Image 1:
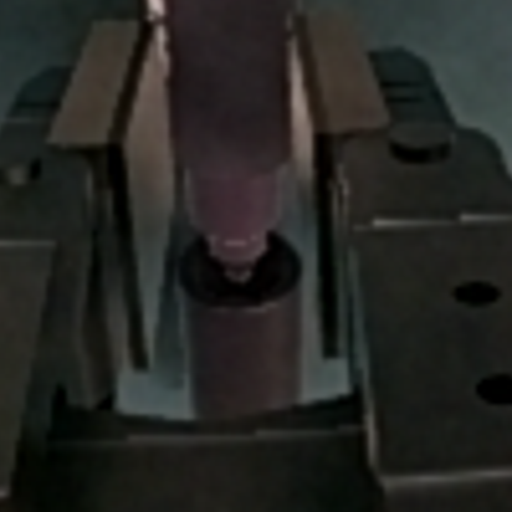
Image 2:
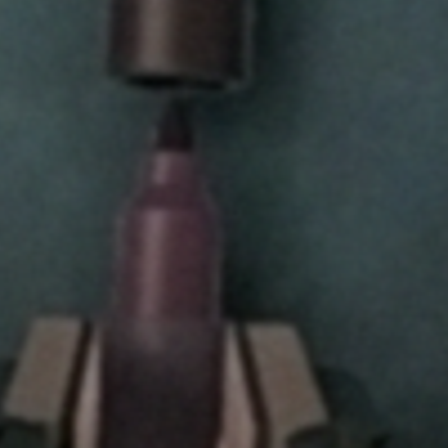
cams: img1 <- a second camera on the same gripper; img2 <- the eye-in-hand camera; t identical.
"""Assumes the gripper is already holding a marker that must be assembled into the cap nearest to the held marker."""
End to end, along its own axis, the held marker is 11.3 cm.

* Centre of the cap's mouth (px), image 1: (239, 265)
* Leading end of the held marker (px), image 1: (239, 278)
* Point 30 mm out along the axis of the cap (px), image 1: (230, 88)
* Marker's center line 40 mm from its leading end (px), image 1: (226, 39)
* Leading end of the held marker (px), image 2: (175, 100)
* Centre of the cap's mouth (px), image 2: (175, 83)
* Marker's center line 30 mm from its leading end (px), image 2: (162, 359)
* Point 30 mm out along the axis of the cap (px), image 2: (162, 333)
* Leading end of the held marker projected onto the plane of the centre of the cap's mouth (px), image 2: (176, 77)
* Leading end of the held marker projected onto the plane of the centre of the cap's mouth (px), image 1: (240, 293)

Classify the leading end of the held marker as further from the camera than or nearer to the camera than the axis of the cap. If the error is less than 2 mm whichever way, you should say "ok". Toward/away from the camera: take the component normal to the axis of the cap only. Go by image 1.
Nearer

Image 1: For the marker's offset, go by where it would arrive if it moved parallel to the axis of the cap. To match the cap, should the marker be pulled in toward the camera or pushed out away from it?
Pushed out

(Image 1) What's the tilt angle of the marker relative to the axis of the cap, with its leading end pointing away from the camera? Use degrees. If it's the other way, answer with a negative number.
4.2

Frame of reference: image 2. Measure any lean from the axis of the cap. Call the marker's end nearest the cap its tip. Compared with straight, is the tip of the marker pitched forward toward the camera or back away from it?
The tip is pitched back away from the camera.
